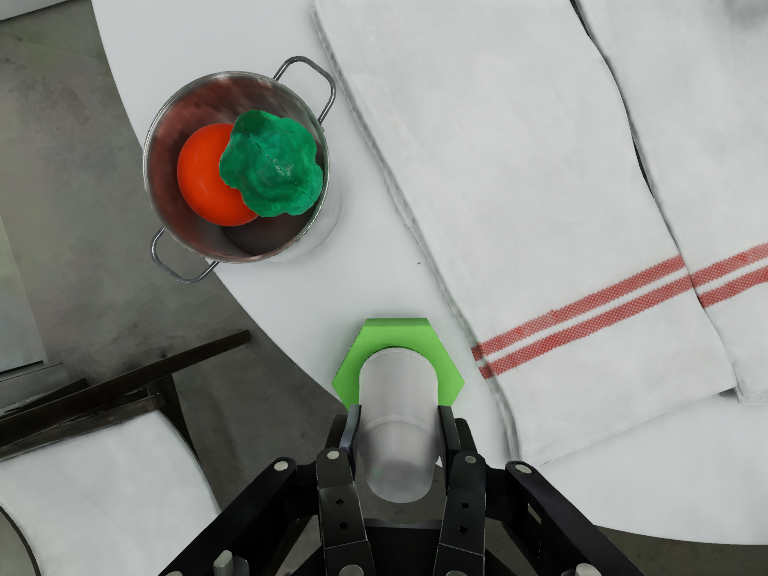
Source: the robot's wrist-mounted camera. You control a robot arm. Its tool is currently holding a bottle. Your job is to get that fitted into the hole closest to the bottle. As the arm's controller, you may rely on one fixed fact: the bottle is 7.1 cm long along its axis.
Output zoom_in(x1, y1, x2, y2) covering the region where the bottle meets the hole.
zoom_in(250, 310, 470, 530)
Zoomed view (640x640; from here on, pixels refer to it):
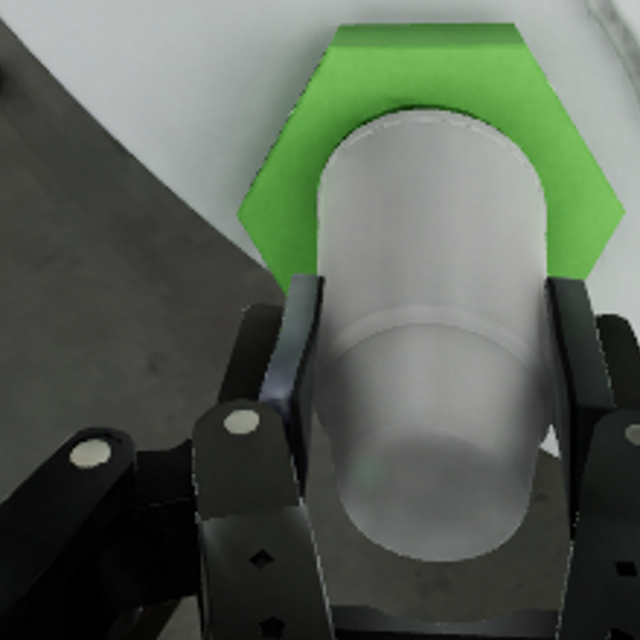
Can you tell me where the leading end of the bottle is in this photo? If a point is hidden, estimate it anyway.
(431,207)
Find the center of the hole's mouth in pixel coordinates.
(429,213)
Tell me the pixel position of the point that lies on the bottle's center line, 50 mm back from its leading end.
(433,383)
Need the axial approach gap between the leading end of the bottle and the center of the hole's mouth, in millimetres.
7.4 mm
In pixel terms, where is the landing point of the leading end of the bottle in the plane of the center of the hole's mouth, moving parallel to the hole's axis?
(431,196)
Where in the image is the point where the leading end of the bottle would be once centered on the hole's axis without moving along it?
(430,225)
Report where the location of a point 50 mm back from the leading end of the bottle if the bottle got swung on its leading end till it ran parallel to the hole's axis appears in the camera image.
(434,307)
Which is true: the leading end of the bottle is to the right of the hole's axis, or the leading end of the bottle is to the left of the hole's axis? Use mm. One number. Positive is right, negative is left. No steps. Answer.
0.3
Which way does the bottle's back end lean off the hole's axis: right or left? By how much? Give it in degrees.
left, 1°
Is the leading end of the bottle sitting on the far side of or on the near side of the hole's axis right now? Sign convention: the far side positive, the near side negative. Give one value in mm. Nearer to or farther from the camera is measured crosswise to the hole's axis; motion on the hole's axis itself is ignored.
-3.7
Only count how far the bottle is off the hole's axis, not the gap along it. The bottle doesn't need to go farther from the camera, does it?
Yes, it does.
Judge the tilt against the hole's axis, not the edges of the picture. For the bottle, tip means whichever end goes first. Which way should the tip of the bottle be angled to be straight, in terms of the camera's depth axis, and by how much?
Away from the camera, 15°
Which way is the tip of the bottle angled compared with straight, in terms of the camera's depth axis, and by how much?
Toward the camera, 15°
